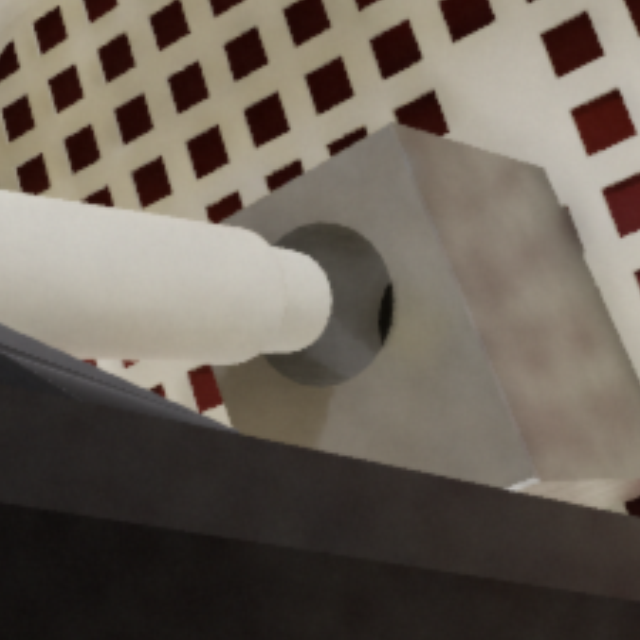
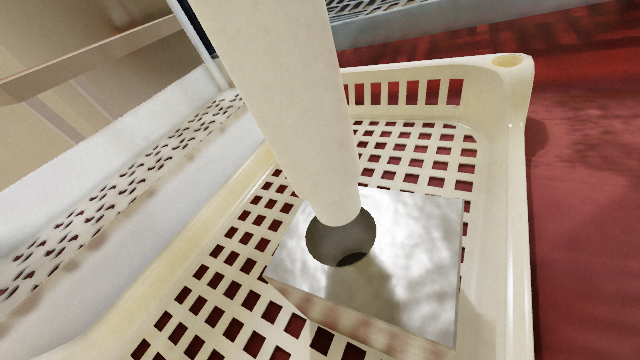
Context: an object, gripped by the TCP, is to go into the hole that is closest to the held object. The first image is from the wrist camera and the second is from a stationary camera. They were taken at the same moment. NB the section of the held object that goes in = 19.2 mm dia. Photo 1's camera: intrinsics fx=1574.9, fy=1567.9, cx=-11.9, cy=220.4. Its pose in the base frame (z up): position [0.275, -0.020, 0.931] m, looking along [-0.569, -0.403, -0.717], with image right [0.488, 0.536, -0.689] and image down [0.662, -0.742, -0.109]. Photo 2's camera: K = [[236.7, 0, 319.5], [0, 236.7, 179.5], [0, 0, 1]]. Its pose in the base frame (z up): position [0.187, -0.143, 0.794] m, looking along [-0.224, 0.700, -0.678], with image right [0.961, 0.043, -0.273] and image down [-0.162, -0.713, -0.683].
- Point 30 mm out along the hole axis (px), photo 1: (201, 289)
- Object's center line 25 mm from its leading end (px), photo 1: (181, 290)
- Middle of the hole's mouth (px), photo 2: (339, 231)
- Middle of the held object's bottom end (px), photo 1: (287, 301)
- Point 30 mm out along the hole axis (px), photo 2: (314, 169)

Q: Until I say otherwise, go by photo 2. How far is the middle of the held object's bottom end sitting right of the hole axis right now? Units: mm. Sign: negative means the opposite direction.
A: 2
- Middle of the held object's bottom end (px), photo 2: (337, 205)
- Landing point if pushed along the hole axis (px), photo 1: (332, 307)
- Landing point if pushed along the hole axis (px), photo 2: (345, 227)
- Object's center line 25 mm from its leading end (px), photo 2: (314, 144)

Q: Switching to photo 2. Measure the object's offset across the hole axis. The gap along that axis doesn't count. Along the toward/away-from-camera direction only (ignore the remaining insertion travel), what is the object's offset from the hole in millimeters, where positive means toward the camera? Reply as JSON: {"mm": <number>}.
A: {"mm": -1}

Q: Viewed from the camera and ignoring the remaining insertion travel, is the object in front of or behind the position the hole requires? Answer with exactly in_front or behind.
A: behind
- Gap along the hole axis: 12 mm

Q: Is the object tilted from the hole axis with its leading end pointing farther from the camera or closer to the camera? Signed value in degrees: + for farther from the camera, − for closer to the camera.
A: 1.2
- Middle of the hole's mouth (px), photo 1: (318, 304)
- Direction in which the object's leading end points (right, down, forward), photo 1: [0.70, 0.09, 0.71]

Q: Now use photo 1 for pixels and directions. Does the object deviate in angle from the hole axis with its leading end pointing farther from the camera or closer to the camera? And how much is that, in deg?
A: 0.8 degrees closer

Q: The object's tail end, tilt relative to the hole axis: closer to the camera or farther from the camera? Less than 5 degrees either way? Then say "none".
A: none
